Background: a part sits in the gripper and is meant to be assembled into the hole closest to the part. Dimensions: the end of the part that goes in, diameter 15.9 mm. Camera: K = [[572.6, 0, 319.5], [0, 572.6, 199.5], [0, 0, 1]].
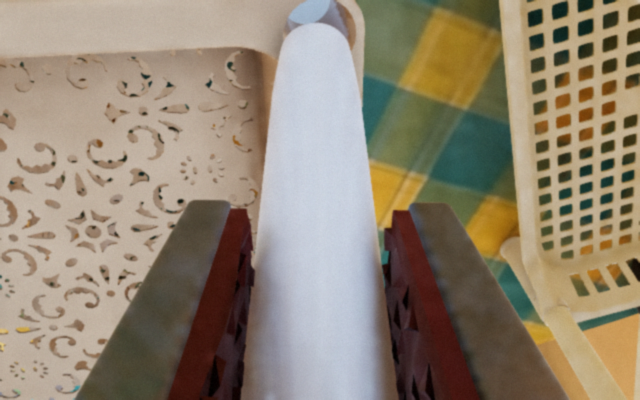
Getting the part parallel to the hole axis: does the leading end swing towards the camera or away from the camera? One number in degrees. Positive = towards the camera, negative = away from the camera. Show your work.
Leading end at (315, 55)
50 mm back along its center line: (316, 214)
If it were straight, that would be at (354, 175)
The difference has a component of 27.2 px away from the camera
At about 5.62 px/mm, that's 27.2 / 5.62 = 4.8 mm
Its tail end leans asin(4.8 / 50) = 6° that way, so its leading end points towards the camera
Answer: -6
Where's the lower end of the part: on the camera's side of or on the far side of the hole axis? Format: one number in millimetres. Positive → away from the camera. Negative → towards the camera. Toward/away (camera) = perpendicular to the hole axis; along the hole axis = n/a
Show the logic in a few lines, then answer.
Leading end at (315, 55), hole at (319, 35)
Gap along the axis ≈ 6.1 mm
Pushed straight in, it lands at (312, 45)
Its miss has a component of 7.1 px away from the camera
Scale that way ≈ 4.37 px/mm
Offset = 7.1 / 4.37 = 1.6 mm
Answer: +1.6
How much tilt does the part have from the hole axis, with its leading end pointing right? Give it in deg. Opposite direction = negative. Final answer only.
+8
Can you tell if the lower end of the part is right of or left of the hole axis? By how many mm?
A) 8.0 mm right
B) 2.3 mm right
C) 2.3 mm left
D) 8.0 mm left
C
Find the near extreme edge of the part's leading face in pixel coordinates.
(303, 23)
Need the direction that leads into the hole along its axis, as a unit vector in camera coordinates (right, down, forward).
[-0.12, -0.55, 0.82]
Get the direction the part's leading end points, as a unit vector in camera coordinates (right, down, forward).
[-0.01, -0.67, 0.74]
